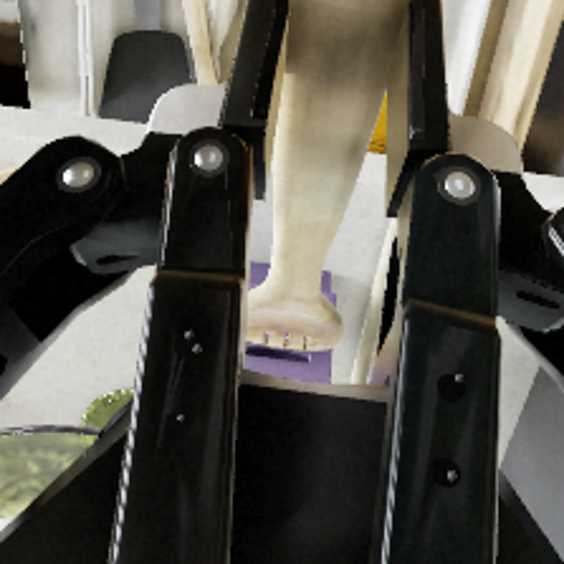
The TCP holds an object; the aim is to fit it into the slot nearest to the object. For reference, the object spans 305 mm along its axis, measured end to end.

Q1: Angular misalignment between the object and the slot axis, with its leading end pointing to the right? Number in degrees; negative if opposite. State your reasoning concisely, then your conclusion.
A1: Leading end at (285, 345)
50 mm back along its center line: (289, 320)
If it were straight, that would be at (290, 319)
The difference has a component of 1.1 px to the left
At about 2.14 px/mm, that's 1.1 / 2.14 = 0.5 mm
Its tail end leans asin(0.5 / 50) = 1° that way, so its leading end points to the right
Answer: 1
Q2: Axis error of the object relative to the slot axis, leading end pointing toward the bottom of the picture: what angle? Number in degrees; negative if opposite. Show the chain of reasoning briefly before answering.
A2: Leading end at (285, 345)
50 mm back along its center line: (289, 320)
If it were straight, that would be at (290, 319)
The difference has a component of 1.0 px toward the bottom of the picture
At about 2.13 px/mm, that's 1.0 / 2.13 = 0.5 mm
Its tail end leans asin(0.5 / 50) = 1° that way, so its leading end points toward the top of the picture
Answer: -1
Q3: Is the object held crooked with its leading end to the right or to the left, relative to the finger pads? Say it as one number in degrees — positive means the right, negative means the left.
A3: -1
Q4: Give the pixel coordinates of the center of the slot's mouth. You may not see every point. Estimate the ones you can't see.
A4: (267, 350)
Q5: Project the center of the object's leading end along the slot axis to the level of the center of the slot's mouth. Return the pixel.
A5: (284, 349)
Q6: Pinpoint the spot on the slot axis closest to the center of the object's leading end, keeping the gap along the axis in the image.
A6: (267, 346)
